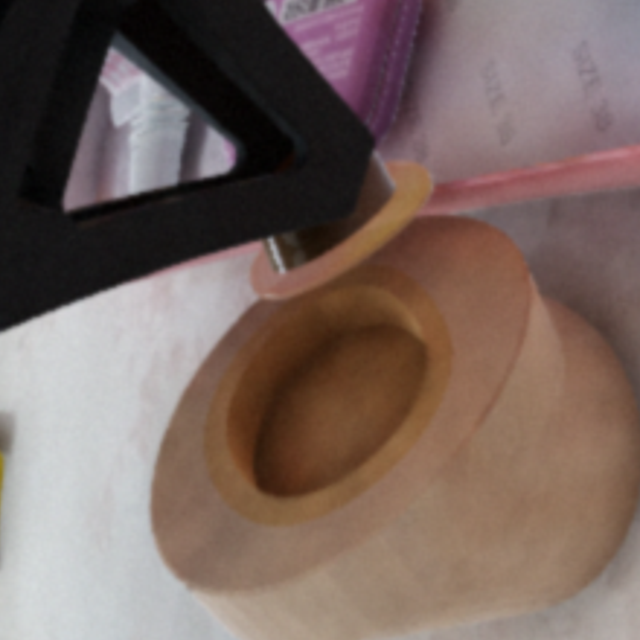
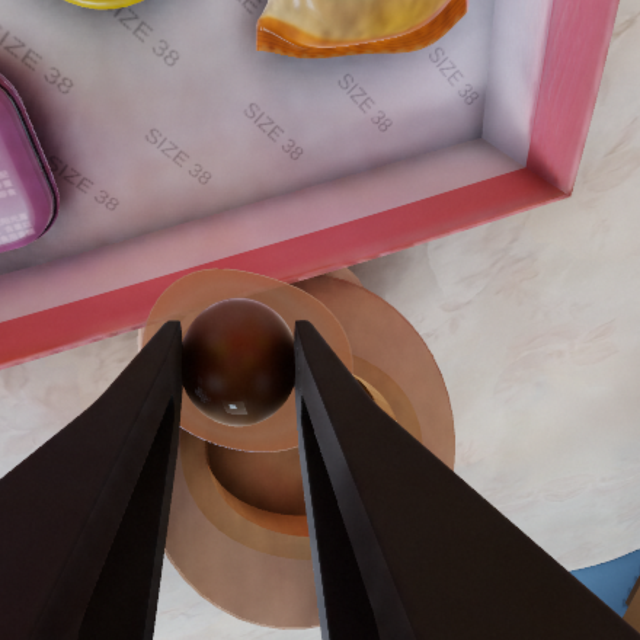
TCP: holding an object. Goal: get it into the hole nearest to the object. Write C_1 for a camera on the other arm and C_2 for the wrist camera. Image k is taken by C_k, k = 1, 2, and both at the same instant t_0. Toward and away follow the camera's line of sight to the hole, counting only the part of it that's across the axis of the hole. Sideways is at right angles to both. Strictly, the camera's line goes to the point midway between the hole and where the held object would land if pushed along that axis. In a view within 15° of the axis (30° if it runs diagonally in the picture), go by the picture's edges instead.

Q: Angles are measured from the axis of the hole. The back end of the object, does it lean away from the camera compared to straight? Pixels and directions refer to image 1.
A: Yes
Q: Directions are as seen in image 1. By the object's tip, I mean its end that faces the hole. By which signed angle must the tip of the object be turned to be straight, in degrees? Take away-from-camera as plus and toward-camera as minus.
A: +13°
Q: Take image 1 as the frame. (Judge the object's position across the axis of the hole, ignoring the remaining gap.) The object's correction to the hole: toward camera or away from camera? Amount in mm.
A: Toward camera, 24 mm.
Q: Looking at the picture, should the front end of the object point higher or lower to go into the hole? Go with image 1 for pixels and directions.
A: higher
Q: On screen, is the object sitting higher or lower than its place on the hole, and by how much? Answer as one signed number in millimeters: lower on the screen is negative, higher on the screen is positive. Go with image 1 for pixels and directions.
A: +17 mm
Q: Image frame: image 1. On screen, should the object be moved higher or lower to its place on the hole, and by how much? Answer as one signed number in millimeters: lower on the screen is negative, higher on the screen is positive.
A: -17 mm
